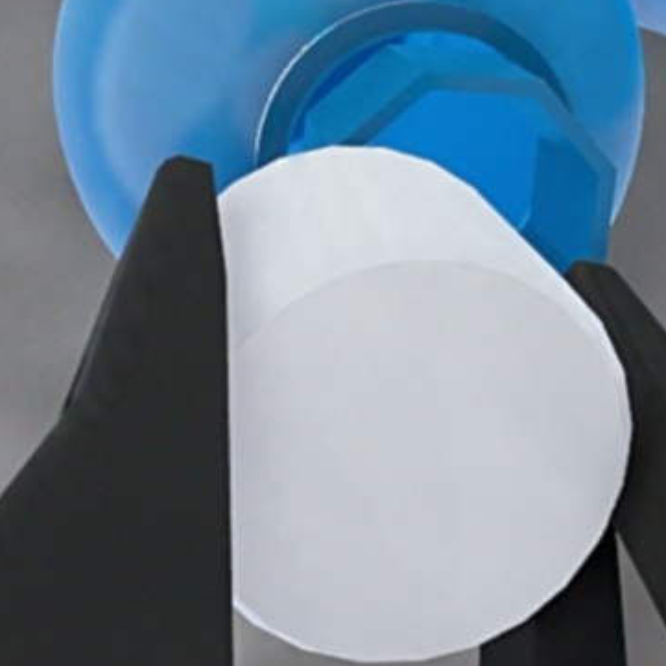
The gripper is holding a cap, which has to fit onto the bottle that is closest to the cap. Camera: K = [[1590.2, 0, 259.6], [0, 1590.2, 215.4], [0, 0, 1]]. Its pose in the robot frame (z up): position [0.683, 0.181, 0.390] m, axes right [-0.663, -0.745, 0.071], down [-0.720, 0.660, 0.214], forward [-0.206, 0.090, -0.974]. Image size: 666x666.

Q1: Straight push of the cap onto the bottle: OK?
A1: No. Swing the cap's back end 4° to the left and 4° toward the top of the picture, pivoting on its leading end. Shift the cap 11.1 mm to the right and 7.8 mm toward the top of the picture. Then push it straight on.
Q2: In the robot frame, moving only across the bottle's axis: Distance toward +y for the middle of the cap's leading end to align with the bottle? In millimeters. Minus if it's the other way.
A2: -13.5
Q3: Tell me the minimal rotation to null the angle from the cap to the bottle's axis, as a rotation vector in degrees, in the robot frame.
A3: [0, 6, 0]
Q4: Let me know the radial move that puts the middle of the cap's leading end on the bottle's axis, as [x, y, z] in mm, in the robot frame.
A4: [-1.5, -13.5, 0.0]
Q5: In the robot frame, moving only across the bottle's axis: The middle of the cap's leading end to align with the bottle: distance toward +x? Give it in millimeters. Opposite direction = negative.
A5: -1.5
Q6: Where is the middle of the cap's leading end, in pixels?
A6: (342, 335)
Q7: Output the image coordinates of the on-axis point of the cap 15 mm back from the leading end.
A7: (382, 412)
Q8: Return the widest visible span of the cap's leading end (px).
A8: 391 px
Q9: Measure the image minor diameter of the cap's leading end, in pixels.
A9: 359 px
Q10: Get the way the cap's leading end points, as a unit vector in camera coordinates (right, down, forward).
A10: [-0.14, -0.28, 0.95]
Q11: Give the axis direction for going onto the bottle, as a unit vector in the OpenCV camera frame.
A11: [-0.07, -0.21, 0.97]
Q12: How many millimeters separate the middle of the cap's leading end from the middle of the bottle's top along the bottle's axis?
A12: 6.5 mm
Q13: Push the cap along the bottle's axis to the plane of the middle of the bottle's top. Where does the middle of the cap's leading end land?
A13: (333, 313)
